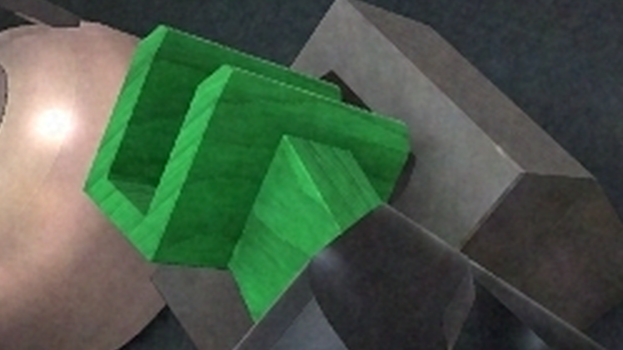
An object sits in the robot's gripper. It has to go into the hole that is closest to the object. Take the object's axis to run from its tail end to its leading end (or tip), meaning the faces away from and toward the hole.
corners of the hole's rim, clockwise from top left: (326, 63), (424, 165), (316, 302), (234, 197)
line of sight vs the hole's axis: 38°
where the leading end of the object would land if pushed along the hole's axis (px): (355, 180)
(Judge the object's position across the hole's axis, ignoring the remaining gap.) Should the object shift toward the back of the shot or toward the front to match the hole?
Toward the back
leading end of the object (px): (342, 180)
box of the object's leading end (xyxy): [275, 84, 420, 282]
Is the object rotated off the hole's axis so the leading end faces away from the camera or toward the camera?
toward
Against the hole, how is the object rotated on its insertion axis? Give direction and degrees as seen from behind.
Anticlockwise 16°
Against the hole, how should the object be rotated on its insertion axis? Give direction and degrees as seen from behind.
Clockwise 16°
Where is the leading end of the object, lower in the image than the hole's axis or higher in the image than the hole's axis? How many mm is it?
higher, 0.6 mm
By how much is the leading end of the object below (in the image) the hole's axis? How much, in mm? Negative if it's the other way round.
-0.6
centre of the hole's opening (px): (321, 182)
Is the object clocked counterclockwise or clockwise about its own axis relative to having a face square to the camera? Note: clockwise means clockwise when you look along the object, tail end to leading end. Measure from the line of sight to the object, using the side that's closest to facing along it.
clockwise
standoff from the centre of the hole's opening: 3.9 mm
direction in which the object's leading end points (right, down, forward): [0.67, 0.16, 0.72]
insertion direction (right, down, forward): [0.57, 0.03, 0.82]
